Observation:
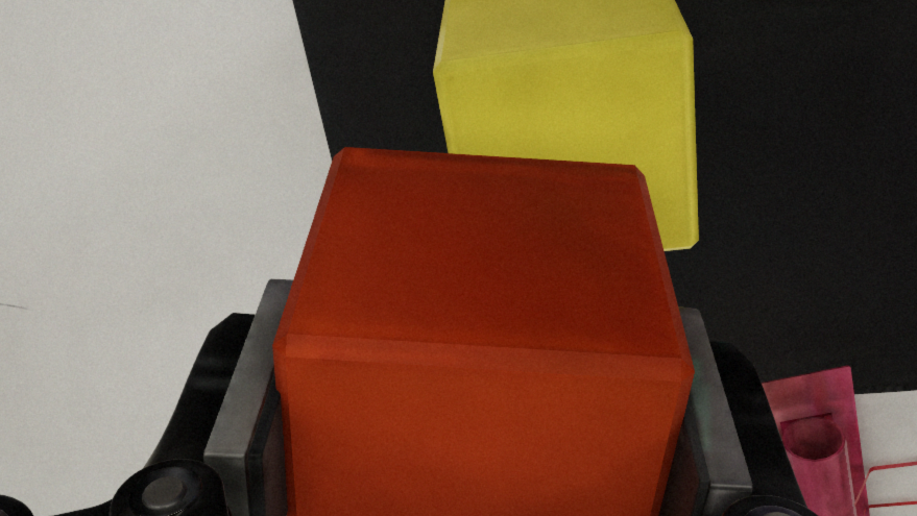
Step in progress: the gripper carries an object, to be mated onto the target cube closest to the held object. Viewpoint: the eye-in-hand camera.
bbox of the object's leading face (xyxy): [337, 142, 642, 388]
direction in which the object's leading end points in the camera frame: [0.04, -0.54, 0.84]
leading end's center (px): (480, 275)
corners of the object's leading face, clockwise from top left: (337, 142), (642, 161), (602, 388), (343, 372)
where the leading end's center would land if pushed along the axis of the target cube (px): (484, 181)
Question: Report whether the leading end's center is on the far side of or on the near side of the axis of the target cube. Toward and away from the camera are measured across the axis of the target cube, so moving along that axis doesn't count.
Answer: far side
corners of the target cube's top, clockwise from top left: (435, 70), (691, 36), (697, 250), (472, 274)
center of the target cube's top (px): (573, 165)
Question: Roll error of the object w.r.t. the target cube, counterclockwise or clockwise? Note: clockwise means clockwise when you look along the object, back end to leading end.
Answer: clockwise
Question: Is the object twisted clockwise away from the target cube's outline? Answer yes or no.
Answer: Yes
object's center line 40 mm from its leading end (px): (474, 445)
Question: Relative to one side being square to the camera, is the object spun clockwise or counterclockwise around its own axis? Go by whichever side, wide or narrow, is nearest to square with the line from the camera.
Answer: clockwise
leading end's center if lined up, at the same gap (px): (585, 257)
